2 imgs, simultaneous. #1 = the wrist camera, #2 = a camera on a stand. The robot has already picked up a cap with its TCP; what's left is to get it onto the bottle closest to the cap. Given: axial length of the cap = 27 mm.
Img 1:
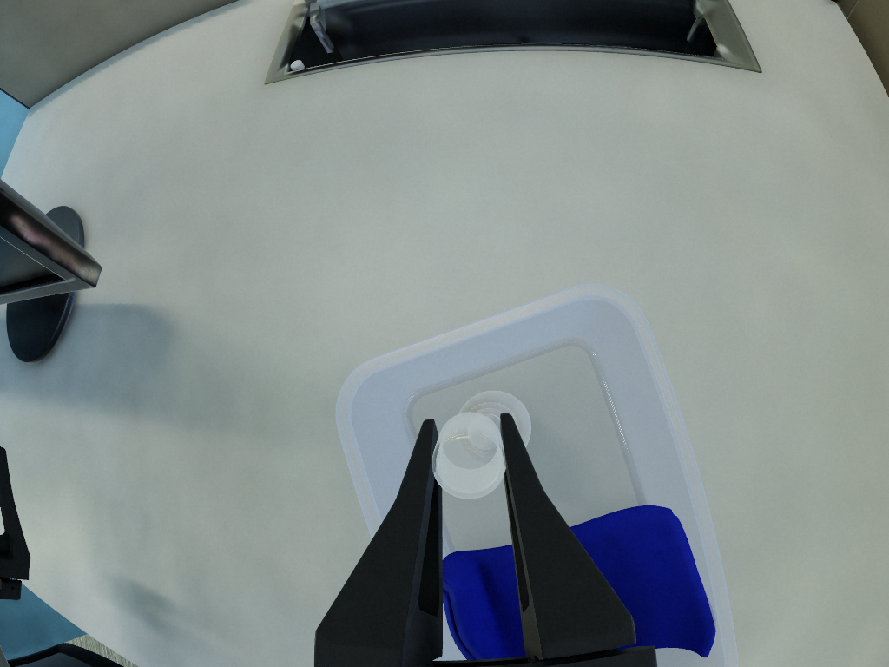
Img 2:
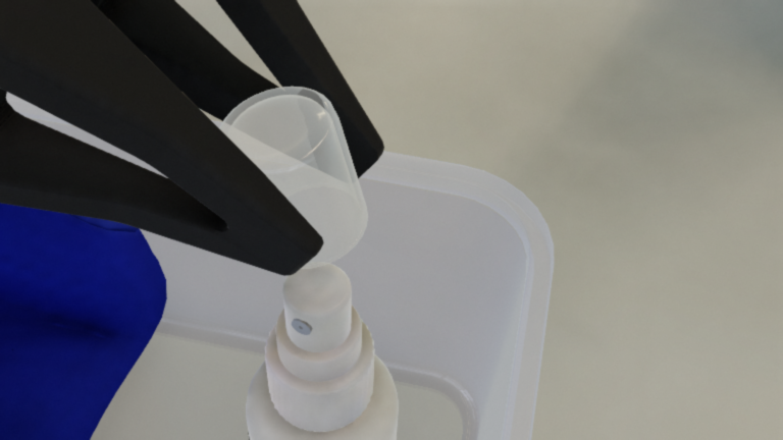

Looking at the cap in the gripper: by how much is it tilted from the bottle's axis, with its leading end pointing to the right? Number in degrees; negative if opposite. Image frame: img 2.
12
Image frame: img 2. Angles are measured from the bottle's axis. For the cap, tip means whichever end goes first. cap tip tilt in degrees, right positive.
12
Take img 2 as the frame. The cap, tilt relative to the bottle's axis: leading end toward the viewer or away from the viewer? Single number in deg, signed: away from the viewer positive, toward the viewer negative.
-2
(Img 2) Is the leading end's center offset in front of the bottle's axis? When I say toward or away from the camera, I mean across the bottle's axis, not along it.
no
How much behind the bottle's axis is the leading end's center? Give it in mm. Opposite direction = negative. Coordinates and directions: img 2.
5.3
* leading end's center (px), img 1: (470, 442)
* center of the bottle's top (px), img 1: (485, 431)
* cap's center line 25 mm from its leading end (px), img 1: (469, 464)
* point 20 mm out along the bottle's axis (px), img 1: (480, 434)
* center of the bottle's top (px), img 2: (316, 286)
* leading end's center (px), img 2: (313, 225)
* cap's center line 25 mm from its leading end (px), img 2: (277, 133)
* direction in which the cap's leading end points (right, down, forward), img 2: [0.18, 0.64, 0.74]
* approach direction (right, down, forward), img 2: [-0.03, 0.65, 0.76]
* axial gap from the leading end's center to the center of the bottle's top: 12.4 mm
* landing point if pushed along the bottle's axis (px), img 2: (315, 265)
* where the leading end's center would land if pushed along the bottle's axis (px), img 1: (473, 440)
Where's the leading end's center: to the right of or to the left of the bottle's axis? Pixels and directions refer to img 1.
left
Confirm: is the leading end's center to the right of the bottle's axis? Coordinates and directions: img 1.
no
